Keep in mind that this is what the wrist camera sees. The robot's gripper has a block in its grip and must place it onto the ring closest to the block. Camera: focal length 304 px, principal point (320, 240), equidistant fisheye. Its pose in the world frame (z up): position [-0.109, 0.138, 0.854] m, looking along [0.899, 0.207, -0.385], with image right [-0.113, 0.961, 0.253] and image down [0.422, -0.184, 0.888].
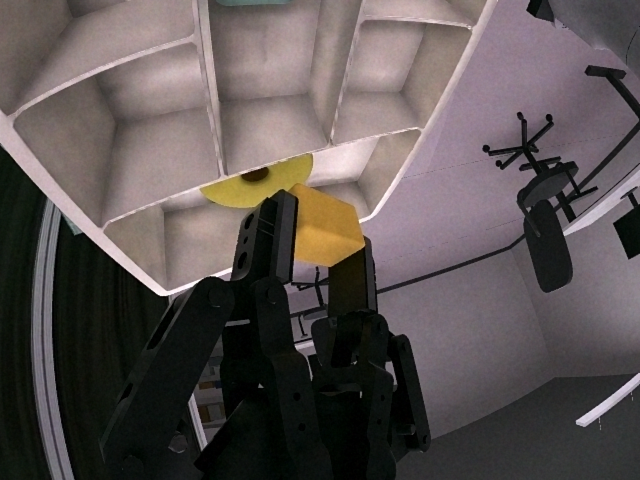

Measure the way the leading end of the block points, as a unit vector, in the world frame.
[0.08, 0.09, -0.99]
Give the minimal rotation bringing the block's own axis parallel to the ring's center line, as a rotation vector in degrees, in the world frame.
[-5, 4, 0]
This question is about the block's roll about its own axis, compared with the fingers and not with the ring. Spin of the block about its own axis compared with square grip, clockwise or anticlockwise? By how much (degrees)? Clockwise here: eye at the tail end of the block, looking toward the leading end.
2° anticlockwise
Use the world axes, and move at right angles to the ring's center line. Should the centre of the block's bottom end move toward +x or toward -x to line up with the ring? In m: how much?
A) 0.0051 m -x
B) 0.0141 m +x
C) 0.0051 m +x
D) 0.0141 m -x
B
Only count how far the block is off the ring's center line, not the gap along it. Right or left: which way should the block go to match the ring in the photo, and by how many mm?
Left, 23.3 mm
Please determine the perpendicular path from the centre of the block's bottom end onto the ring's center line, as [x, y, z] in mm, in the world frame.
[14.1, -21.6, 0.0]
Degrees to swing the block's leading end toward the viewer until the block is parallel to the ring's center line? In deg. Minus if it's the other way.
5
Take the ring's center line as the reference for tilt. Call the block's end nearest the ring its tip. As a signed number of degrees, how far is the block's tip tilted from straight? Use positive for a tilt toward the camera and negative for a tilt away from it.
-5°
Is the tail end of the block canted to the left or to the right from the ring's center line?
Left
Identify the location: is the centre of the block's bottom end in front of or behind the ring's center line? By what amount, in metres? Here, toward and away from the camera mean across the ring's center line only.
0.0111 m in front
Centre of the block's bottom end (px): (311, 207)
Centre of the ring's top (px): (255, 176)
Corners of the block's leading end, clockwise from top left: (264, 210), (296, 179), (355, 205), (322, 229)
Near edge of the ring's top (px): (242, 136)
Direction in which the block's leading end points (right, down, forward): [-0.17, -0.87, 0.47]
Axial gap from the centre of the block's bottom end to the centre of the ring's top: 0.0329 m
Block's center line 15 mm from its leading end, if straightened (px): (319, 236)
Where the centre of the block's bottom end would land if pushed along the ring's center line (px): (295, 153)
